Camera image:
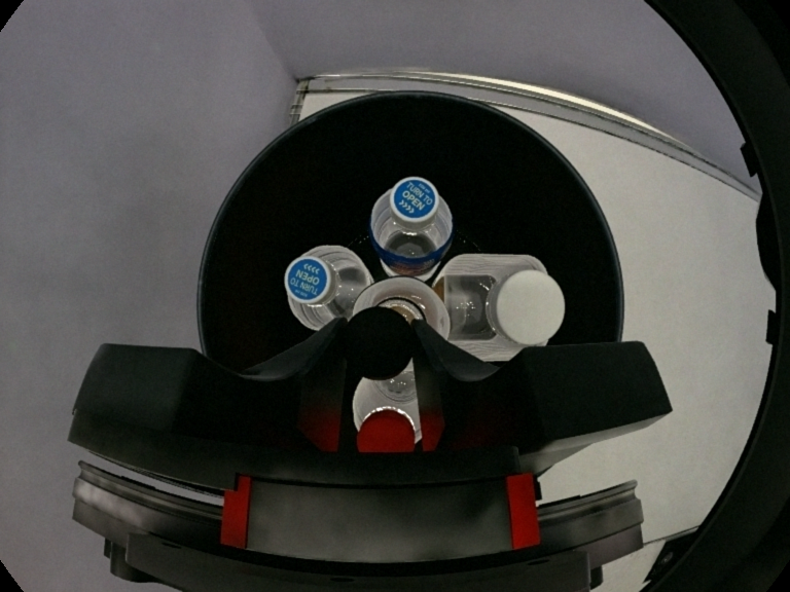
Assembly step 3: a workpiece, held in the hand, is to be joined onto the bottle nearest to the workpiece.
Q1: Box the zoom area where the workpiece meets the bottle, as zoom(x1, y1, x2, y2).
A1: zoom(310, 300, 440, 430)
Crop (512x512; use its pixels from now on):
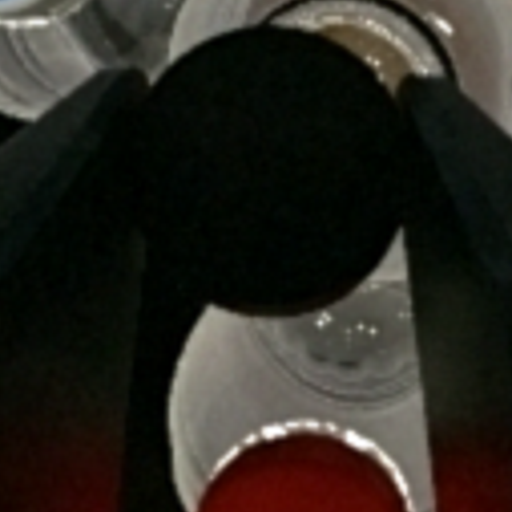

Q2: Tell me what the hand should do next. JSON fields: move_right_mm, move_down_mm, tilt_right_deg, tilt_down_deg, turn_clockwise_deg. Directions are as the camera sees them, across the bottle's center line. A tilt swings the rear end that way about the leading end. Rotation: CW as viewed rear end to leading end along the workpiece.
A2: {"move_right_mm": 6.4, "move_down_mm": -6.8, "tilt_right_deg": -4, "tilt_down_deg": 19, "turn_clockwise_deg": 0}

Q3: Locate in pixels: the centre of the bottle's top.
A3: (335, 113)

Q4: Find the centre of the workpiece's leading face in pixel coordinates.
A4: (270, 183)

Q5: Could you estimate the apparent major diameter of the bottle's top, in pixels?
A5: 208

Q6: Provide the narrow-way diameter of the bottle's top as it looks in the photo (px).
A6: 202

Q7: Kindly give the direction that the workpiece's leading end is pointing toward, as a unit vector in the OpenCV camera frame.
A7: [-0.02, 0.36, 0.93]

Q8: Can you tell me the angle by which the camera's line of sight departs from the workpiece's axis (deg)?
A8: 12.5

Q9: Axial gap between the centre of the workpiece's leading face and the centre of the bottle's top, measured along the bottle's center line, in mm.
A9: Hard to tell from nearly end-on: probably 10 to 26 mm. A side view would settle it.

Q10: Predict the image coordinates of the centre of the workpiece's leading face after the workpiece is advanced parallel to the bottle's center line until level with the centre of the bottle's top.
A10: (283, 170)

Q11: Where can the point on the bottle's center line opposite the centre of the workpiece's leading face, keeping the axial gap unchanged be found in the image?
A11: (328, 121)
